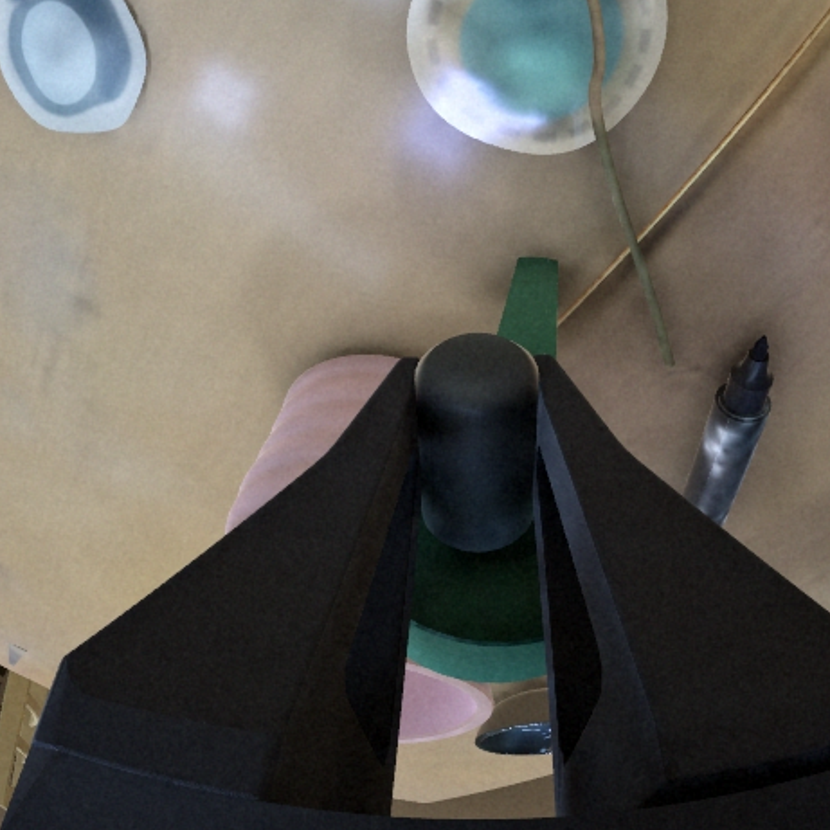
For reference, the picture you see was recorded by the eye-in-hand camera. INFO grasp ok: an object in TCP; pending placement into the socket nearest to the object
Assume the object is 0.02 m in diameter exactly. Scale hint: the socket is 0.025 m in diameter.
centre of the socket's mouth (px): (498, 505)
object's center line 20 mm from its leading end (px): (477, 434)
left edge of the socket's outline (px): (431, 503)
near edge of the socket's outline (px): (496, 562)
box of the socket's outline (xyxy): [431, 455, 565, 562]
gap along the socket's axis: 4.3 mm
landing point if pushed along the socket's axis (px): (478, 520)
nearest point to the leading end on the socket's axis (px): (499, 492)
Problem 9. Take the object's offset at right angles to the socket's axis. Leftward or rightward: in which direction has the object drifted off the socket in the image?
Leftward
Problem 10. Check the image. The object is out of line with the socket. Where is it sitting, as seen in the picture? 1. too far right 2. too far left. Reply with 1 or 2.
2
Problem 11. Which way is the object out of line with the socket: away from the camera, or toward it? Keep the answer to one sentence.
It is out of line toward the camera.
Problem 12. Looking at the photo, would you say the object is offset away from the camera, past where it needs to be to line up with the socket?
No
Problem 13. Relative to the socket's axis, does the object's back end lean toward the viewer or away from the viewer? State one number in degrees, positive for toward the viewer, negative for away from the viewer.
-1
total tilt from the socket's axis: 2°
